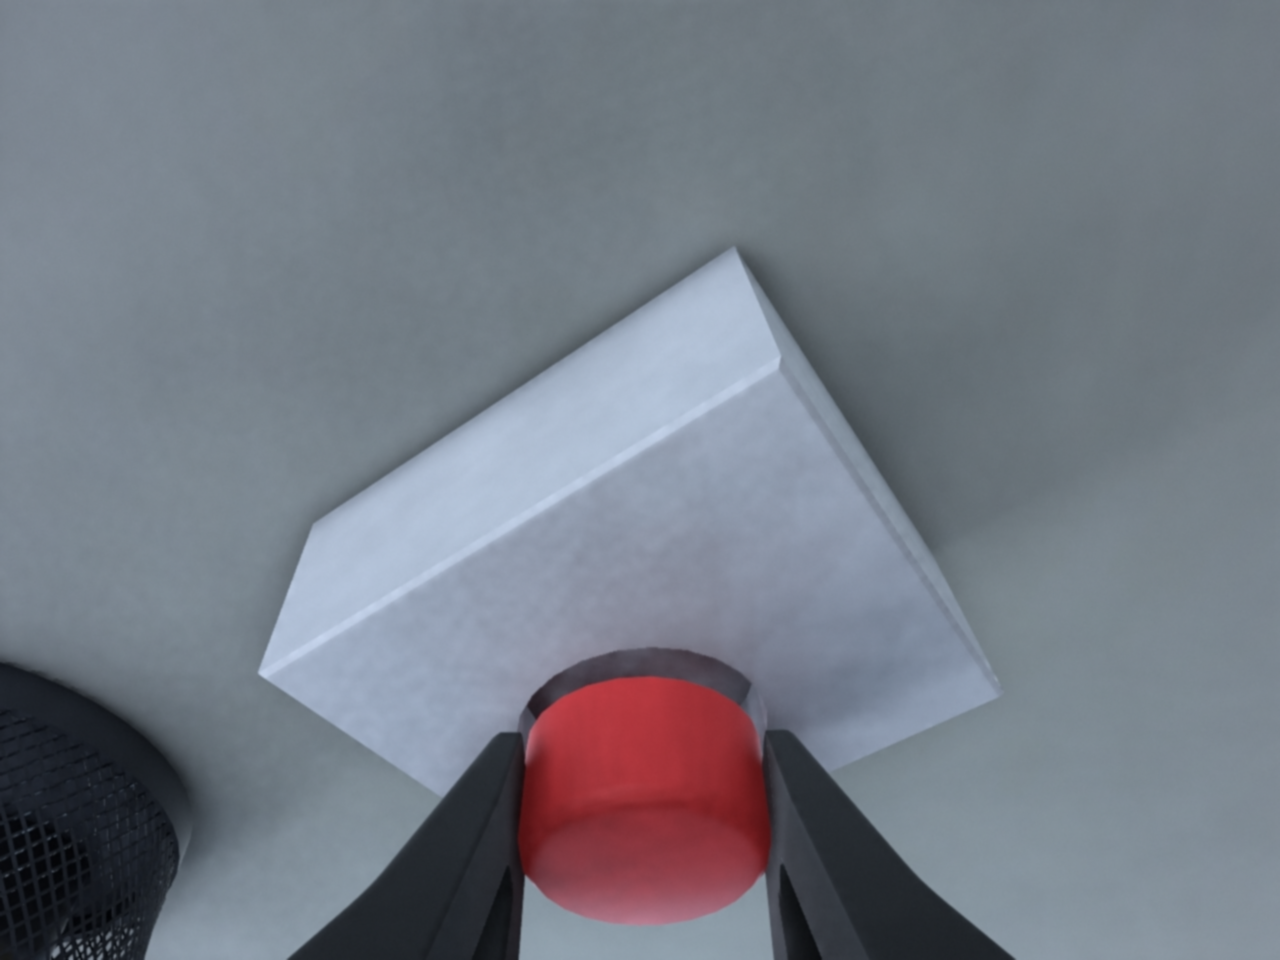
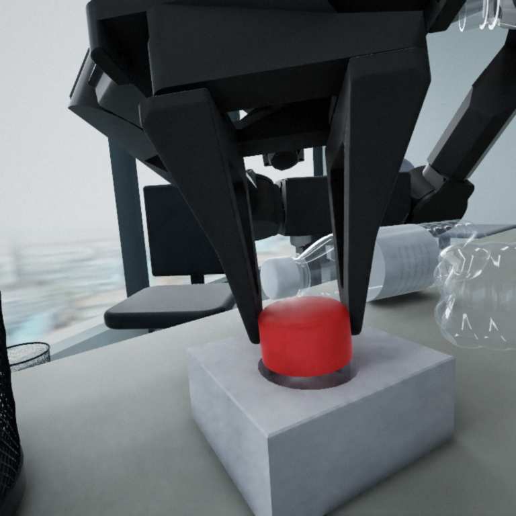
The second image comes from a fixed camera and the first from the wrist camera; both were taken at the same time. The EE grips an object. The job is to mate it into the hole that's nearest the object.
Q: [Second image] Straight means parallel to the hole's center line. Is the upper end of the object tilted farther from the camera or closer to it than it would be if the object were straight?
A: closer
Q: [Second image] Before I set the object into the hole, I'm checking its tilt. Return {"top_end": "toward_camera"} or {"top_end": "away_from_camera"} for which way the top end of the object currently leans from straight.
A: {"top_end": "toward_camera"}
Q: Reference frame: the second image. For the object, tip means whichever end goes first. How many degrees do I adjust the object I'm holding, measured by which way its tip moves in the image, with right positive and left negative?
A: -3°
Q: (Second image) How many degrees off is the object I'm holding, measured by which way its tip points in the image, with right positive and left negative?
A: 3°
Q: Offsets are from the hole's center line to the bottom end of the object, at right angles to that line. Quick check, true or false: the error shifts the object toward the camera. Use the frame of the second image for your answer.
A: False
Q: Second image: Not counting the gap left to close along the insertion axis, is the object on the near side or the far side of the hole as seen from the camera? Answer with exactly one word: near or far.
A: far
